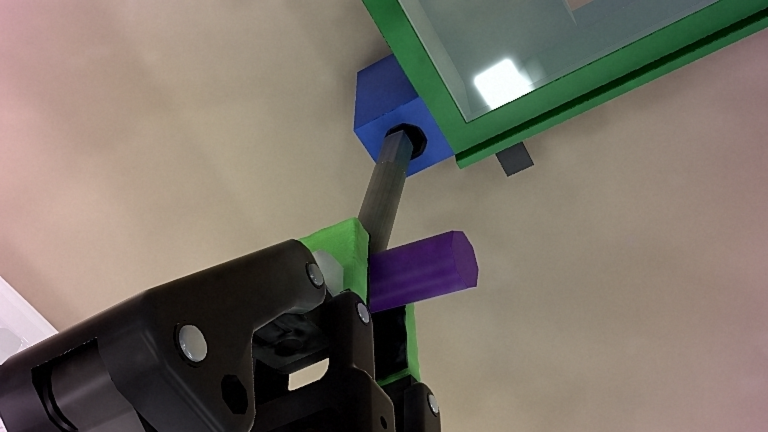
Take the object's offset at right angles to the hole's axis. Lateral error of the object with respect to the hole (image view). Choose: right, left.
Left

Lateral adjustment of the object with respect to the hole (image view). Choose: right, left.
Right

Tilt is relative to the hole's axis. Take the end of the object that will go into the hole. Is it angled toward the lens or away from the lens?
Toward the lens

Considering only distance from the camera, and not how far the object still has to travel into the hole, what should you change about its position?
Move it farther from the camera

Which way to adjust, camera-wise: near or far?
Far.

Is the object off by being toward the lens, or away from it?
Toward the lens, 4.0 mm.

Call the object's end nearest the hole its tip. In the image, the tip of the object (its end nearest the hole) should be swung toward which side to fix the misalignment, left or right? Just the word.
left
